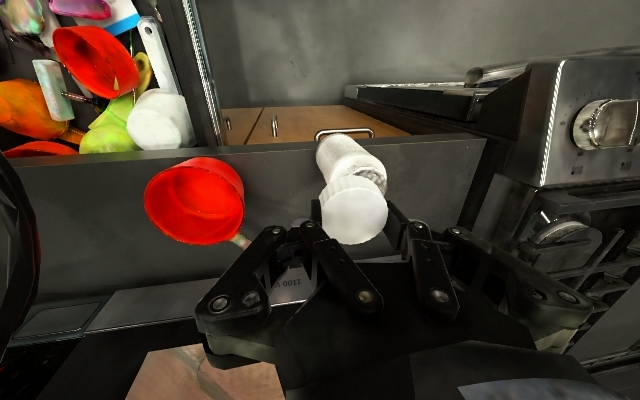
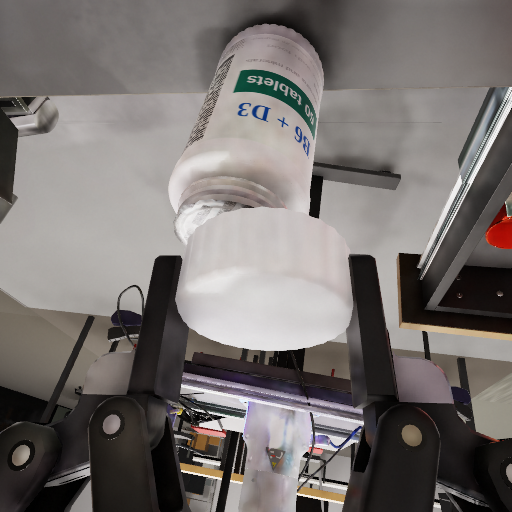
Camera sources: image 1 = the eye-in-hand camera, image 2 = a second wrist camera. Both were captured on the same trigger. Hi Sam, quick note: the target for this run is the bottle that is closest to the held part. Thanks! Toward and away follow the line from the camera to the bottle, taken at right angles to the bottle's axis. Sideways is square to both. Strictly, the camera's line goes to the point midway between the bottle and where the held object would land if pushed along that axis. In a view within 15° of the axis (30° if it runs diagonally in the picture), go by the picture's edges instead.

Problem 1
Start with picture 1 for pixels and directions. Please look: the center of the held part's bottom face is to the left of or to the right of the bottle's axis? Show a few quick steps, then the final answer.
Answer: Leading end at (349, 204), bottle at (364, 190)
Gap along the axis ≈ 11.8 mm
Pushed straight on, it lands at (345, 197)
Its miss has a component of 19.3 px to the left
Scale that way ≈ 1.21 px/mm
Offset = 19.3 / 1.21 = 16.0 mm
Answer: Left
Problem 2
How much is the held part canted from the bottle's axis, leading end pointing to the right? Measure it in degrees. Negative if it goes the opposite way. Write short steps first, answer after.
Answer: Leading end at (349, 204)
10 mm back along its center line: (351, 211)
If it were straight, that would be at (353, 211)
The difference has a component of 1.4 px to the left
At about 1.34 px/mm, that's 1.4 / 1.34 = 1.0 mm
Its back end leans asin(1.0 / 10) = 6° that way, so its leading end points to the right
Answer: 6
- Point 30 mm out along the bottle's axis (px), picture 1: (378, 209)
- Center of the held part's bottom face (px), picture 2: (266, 263)
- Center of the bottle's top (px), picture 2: (229, 240)
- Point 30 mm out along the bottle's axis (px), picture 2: (209, 318)
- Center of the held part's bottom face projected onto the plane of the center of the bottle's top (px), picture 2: (272, 233)
